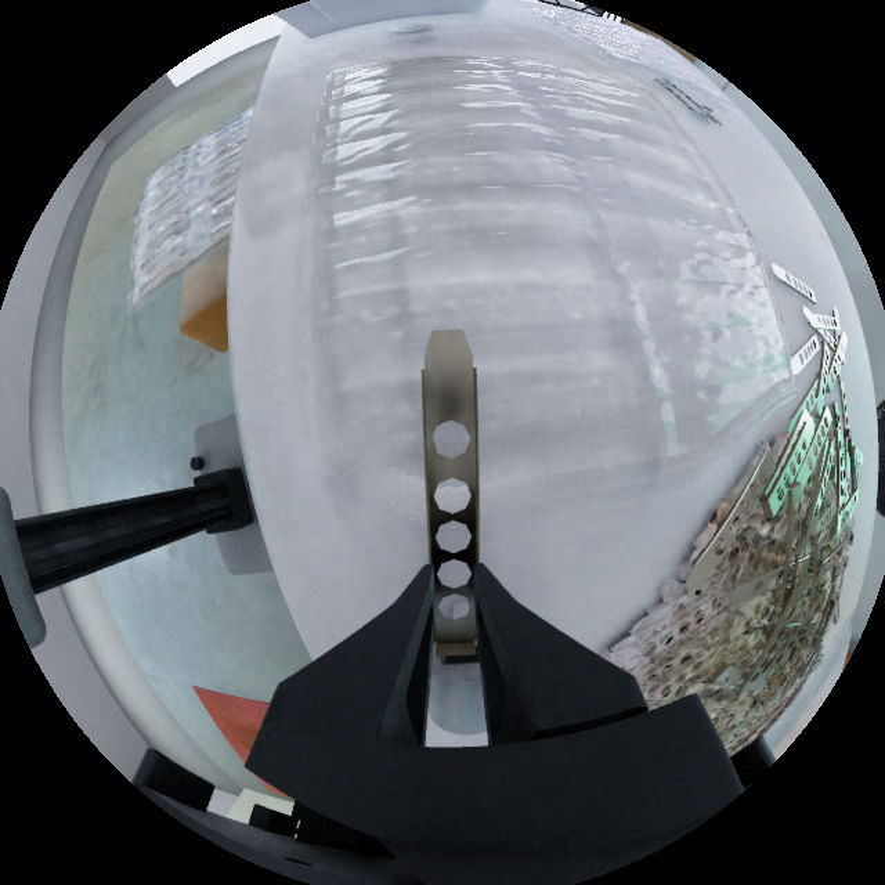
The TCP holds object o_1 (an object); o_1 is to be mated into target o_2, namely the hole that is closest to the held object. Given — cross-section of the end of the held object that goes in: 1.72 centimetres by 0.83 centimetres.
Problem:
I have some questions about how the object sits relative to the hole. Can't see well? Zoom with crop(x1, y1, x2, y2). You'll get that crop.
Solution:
crop(340, 500, 570, 730)
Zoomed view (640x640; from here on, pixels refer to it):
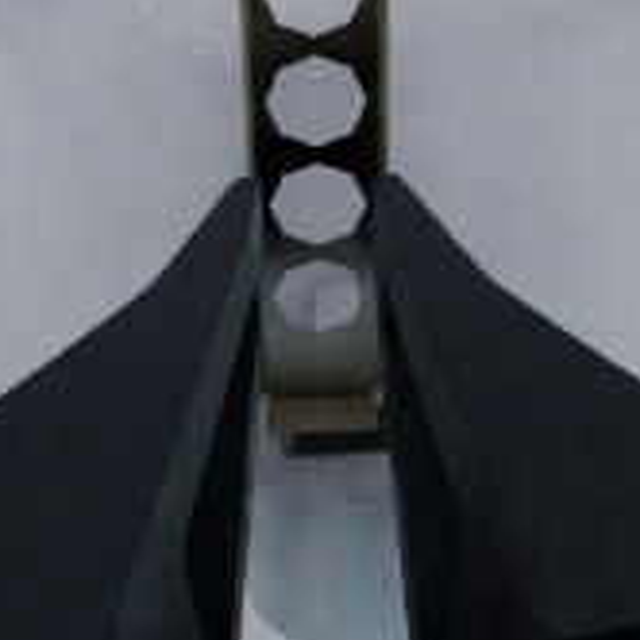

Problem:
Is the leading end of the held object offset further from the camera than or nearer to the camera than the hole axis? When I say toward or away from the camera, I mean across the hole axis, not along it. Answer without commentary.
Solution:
Nearer

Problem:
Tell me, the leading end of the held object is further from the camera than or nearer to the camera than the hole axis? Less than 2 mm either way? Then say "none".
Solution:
Nearer

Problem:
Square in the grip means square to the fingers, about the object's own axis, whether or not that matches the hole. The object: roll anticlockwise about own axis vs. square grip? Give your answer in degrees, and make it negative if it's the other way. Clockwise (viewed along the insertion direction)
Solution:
0

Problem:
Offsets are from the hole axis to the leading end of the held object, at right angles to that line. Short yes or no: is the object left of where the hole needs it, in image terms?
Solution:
Yes

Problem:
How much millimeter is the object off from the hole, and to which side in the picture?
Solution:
4.9 mm to the left

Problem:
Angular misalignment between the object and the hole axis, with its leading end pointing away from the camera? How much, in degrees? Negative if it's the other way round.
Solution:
7

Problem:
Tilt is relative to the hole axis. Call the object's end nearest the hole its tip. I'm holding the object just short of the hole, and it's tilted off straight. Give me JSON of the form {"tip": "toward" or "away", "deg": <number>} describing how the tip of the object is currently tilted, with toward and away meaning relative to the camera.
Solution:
{"tip": "away", "deg": 7}

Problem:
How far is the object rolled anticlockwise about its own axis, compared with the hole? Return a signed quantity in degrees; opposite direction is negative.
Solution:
-2

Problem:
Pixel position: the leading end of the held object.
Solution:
(322, 412)

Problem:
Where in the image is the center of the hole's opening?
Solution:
(355, 428)

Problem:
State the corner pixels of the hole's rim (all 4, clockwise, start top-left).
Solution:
(286, 410), (418, 401), (429, 445), (288, 455)

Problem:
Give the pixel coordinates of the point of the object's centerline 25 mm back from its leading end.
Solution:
(319, 281)

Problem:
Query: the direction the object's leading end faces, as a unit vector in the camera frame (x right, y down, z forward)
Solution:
[0.03, 0.99, 0.13]

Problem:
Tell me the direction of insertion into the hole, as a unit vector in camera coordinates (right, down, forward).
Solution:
[0.04, 1.00, 0.01]

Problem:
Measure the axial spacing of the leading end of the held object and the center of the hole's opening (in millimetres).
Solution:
5.7

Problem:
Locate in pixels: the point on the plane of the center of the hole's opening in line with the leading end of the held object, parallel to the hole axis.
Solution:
(322, 441)
